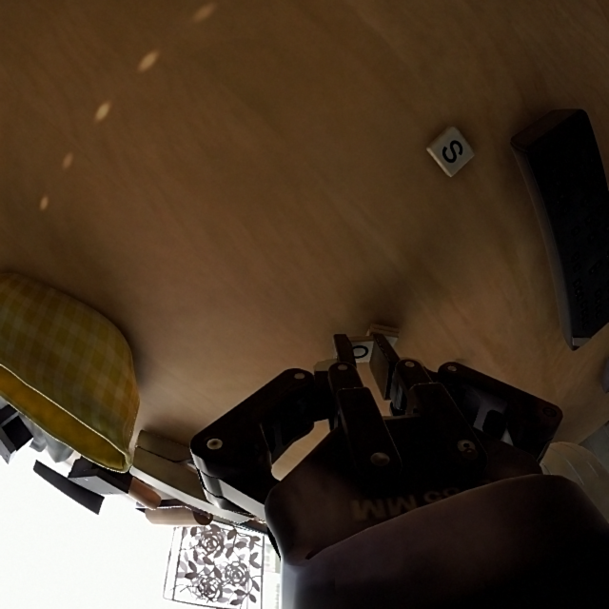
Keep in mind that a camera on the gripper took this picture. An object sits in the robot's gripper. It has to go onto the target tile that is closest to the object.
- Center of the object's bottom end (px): (357, 346)
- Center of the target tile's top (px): (379, 346)
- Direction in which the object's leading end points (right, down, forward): [-0.02, -0.63, 0.78]
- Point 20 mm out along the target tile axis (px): (387, 370)
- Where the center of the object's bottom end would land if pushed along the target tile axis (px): (356, 343)
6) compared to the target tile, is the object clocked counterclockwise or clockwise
counterclockwise
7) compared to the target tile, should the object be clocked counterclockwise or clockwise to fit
clockwise
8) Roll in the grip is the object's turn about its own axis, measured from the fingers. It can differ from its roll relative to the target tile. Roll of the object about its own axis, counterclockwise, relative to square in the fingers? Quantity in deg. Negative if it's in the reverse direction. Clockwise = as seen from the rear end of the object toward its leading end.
-1
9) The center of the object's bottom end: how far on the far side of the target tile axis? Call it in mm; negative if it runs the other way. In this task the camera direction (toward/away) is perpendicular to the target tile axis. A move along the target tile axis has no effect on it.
-7.2
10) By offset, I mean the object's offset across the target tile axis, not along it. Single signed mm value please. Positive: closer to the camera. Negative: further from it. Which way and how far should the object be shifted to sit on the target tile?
-7.2
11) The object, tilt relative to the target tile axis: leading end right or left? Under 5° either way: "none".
none
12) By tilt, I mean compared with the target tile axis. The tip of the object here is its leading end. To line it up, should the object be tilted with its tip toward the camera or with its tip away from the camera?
Tilt it 5° with its tip away from the camera.
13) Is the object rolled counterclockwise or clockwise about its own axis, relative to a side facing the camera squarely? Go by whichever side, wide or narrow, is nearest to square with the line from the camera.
Clockwise
